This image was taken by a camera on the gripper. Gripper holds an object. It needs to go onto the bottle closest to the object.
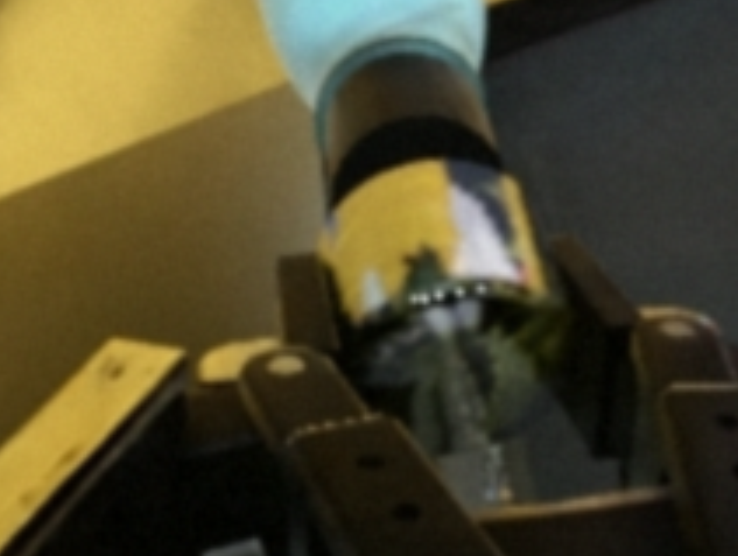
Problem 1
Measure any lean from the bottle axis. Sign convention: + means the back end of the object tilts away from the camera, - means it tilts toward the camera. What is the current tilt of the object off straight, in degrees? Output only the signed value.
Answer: +6.2
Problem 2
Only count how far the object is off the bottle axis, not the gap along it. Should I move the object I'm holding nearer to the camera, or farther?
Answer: I should move it farther.
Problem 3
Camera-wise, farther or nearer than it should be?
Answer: Nearer
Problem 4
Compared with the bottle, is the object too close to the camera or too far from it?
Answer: Too close
